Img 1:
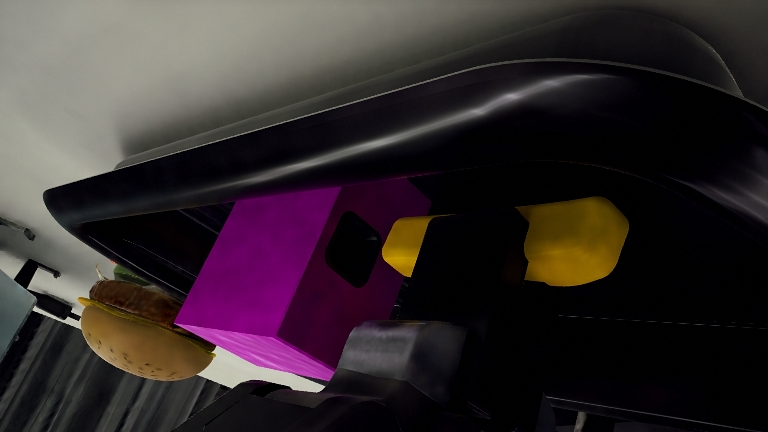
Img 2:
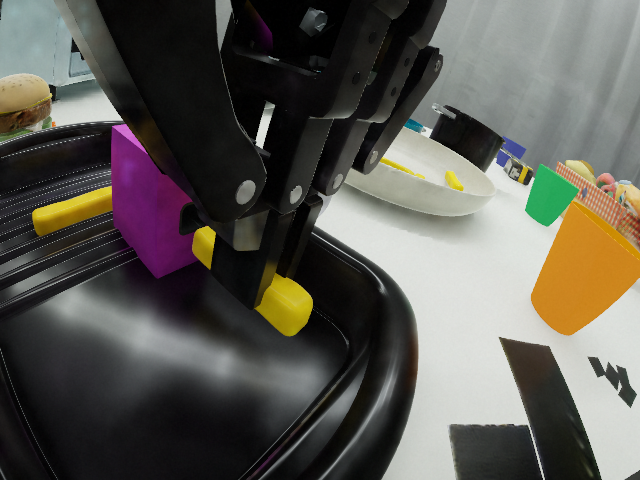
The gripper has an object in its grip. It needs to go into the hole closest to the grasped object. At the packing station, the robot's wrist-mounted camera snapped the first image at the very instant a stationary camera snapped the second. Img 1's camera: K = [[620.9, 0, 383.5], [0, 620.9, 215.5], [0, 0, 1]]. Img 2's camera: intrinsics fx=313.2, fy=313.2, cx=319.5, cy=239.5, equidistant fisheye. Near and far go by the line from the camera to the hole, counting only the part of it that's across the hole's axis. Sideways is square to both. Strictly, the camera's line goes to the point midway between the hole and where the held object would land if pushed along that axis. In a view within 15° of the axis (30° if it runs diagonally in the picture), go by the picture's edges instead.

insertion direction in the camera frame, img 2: [-0.78, -0.51, 0.35]
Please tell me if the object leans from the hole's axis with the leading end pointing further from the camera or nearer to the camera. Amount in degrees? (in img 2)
0 deg
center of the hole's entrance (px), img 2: (194, 217)
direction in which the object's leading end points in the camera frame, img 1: [-0.70, 0.06, 0.71]
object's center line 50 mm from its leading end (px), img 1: (598, 241)
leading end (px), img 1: (396, 248)
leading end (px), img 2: (200, 235)
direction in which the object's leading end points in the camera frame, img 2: [-0.79, -0.51, 0.34]
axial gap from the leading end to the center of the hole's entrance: 9.8 mm
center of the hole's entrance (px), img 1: (354, 249)
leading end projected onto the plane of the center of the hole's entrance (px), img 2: (186, 223)
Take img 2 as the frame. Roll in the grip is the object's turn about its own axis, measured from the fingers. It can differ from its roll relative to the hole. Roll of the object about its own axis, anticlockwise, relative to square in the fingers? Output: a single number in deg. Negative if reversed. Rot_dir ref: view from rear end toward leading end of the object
-2
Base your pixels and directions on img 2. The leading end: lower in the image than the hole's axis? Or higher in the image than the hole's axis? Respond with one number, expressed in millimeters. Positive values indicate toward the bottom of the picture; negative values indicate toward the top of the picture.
4.1
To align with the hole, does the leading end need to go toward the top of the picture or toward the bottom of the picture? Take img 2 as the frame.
up
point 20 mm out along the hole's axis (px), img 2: (224, 241)
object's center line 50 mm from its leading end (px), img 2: (297, 313)
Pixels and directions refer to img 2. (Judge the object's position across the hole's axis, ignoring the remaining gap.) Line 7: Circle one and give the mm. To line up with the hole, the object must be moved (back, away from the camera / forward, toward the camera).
Back, away from the camera, 1.0 mm
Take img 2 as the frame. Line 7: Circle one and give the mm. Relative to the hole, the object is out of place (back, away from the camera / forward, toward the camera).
Forward, toward the camera, 1.0 mm
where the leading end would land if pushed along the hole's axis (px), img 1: (367, 249)
